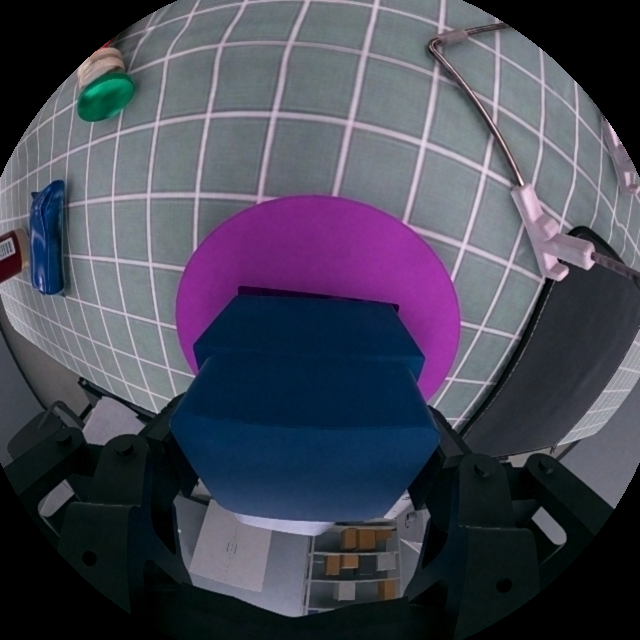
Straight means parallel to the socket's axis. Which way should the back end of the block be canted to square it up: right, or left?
It should be canted left.
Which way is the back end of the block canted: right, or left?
It's canted right.
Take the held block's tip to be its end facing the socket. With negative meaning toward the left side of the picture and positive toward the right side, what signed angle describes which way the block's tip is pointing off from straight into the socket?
-3°
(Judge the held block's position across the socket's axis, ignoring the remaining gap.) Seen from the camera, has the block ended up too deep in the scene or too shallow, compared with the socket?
Too shallow
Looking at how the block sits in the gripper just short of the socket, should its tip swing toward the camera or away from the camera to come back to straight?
Its tip should swing 4° toward the camera.
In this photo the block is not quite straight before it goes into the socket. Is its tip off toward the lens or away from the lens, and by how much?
Away from the lens, 4°
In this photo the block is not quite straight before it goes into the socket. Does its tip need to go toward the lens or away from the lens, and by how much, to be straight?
Toward the lens, 4°
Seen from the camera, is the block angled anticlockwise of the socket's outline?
Yes
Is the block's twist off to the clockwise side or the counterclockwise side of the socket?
counterclockwise
